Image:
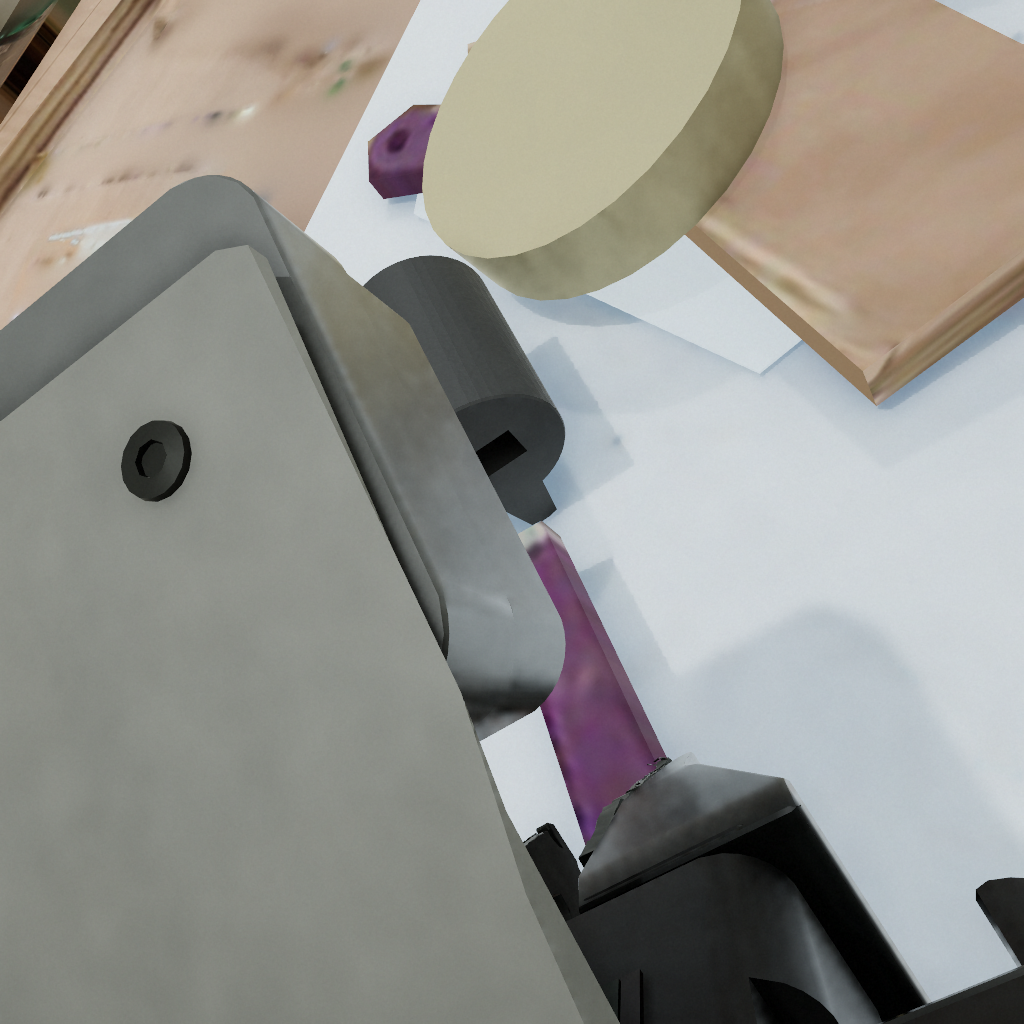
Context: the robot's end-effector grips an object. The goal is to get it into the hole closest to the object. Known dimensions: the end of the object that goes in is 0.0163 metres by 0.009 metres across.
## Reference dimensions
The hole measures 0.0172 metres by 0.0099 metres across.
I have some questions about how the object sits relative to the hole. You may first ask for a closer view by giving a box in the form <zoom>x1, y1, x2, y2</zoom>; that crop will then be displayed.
<zoom>350, 300, 840, 790</zoom>
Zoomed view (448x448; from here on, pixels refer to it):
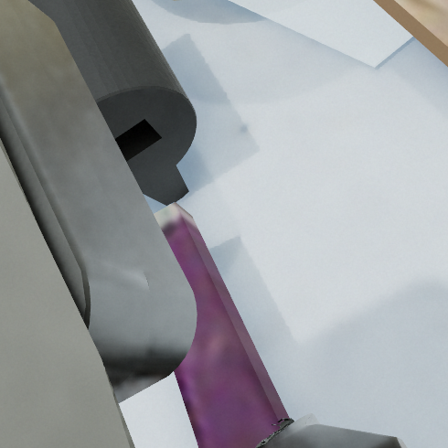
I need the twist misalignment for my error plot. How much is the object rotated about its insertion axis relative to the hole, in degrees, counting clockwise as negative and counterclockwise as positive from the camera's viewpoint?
3°
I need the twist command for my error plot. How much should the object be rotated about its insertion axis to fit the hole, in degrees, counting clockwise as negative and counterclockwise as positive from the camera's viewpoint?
-3°
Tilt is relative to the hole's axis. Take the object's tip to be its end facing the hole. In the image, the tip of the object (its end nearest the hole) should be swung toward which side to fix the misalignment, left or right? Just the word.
left
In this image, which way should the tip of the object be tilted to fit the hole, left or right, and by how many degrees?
Left, 3 degrees
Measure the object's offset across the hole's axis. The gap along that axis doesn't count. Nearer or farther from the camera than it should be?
farther
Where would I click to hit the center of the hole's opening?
(124, 147)
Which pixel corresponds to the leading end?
(159, 220)
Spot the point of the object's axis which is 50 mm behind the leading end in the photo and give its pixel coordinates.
(235, 412)
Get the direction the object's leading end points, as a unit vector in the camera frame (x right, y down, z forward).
[-0.30, -0.76, 0.57]
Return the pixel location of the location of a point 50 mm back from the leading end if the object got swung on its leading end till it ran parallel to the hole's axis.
(248, 407)
